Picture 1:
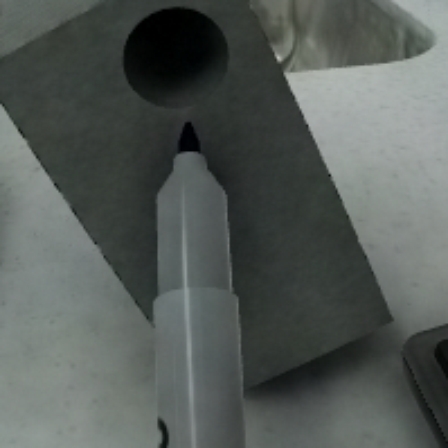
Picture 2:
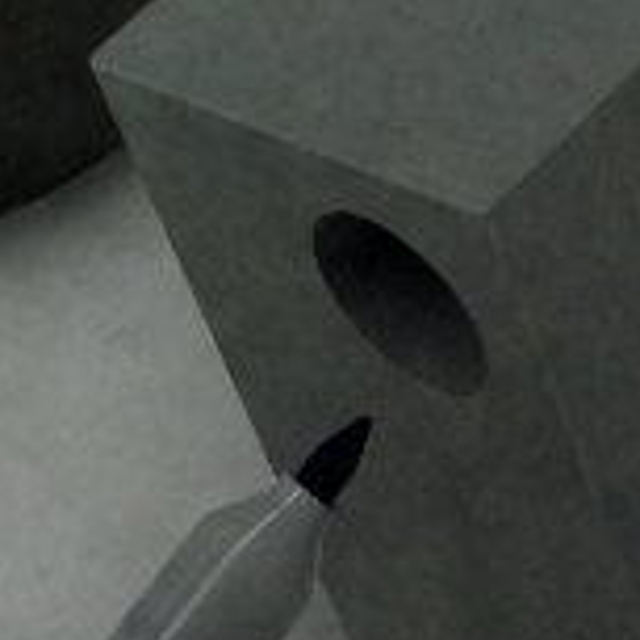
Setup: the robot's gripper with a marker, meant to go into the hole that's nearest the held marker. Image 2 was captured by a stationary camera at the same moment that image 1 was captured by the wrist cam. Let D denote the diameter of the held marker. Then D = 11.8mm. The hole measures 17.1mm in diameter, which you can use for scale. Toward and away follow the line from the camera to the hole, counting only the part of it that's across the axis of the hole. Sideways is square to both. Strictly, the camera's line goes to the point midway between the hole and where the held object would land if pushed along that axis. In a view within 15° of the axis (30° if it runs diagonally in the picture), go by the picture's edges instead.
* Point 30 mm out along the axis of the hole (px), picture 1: x=199, y=141
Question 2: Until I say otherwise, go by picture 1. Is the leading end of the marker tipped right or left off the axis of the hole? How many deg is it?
Right, 11 deg
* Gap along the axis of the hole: 4 mm
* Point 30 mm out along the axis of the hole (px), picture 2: x=116, y=574
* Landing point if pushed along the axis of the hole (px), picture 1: x=184, y=110
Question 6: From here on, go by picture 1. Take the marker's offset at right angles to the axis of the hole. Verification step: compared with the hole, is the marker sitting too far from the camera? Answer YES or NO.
YES
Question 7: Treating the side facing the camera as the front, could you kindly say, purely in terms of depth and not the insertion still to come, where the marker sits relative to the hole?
Behind it
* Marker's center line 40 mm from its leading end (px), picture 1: x=198, y=370
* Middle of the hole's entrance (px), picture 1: x=176, y=59
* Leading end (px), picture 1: x=187, y=121
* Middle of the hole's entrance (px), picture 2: x=399, y=304
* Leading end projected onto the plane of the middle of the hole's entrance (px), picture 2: x=409, y=378
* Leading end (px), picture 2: x=370, y=416
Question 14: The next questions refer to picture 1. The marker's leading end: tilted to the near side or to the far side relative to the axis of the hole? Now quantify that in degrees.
Near side, 31 deg
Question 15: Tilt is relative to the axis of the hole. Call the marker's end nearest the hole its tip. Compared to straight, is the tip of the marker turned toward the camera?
Yes
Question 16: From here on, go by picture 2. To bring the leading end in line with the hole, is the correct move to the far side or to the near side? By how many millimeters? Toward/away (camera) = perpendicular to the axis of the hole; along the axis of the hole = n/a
Near side, 8 mm
